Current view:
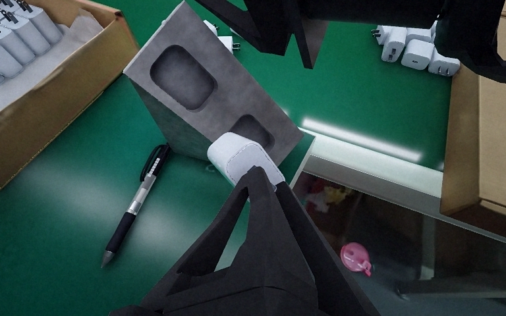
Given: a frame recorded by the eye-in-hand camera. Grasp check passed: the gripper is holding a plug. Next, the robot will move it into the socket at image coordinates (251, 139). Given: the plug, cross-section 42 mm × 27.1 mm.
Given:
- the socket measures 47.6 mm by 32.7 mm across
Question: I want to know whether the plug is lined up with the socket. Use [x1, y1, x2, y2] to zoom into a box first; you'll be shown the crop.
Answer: [90, 30, 300, 240]
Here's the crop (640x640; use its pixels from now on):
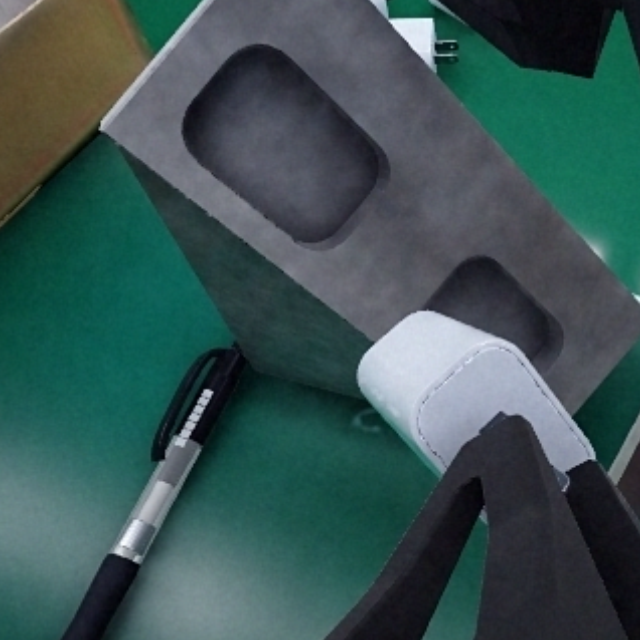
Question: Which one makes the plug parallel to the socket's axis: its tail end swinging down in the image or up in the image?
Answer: Down
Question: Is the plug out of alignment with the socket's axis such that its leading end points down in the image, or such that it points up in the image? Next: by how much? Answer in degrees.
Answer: 9 degrees down
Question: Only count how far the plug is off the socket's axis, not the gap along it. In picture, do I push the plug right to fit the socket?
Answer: Yes
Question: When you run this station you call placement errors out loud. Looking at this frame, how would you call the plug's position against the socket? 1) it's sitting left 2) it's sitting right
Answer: 1
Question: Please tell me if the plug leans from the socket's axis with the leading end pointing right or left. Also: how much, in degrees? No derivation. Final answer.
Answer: 1 degree right
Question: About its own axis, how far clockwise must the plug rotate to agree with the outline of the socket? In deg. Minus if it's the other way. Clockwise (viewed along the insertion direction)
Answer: -11
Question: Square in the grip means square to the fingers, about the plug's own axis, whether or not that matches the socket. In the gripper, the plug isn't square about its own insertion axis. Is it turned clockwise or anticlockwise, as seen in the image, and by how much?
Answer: clockwise, 10°
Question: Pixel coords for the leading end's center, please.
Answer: [438, 396]
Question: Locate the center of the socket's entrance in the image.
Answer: [493, 334]
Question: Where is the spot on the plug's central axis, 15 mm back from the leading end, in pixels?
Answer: [459, 411]
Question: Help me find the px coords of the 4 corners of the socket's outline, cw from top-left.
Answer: [477, 241], [575, 337], [508, 416], [402, 329]
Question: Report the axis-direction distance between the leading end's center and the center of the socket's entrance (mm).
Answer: 34.0
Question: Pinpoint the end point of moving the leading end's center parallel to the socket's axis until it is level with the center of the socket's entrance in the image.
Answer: [395, 351]
